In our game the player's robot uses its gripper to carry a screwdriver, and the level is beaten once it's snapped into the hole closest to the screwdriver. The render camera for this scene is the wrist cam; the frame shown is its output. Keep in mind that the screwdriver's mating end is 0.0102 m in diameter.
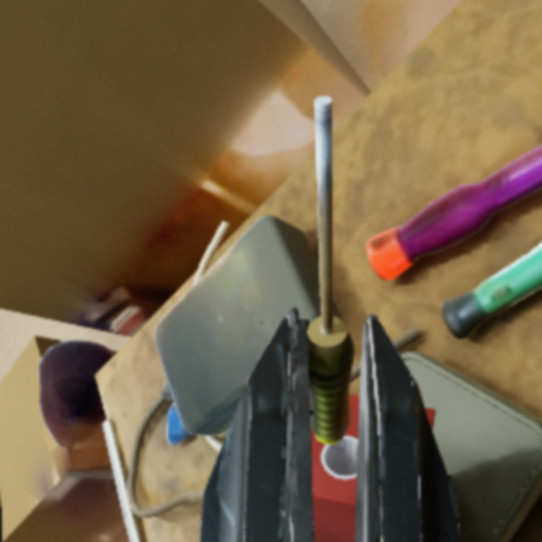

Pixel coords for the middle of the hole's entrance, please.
x=345, y=457

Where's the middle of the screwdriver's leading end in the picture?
x=330, y=431

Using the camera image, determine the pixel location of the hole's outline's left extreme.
x=324, y=456

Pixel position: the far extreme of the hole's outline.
x=346, y=438

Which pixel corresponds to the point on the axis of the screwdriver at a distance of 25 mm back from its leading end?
x=328, y=375

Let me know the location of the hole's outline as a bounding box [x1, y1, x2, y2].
[324, 438, 366, 476]

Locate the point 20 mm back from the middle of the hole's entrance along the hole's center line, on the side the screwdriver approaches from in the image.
x=347, y=420

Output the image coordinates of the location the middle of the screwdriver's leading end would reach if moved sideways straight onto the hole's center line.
x=347, y=427

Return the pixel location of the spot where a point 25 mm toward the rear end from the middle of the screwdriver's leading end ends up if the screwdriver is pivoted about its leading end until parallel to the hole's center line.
x=330, y=374

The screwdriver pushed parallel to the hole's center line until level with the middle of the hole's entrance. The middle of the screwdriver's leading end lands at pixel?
x=329, y=460

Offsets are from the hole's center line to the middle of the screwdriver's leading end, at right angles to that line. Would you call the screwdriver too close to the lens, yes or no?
Yes

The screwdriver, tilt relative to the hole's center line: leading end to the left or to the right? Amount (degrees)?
1° right
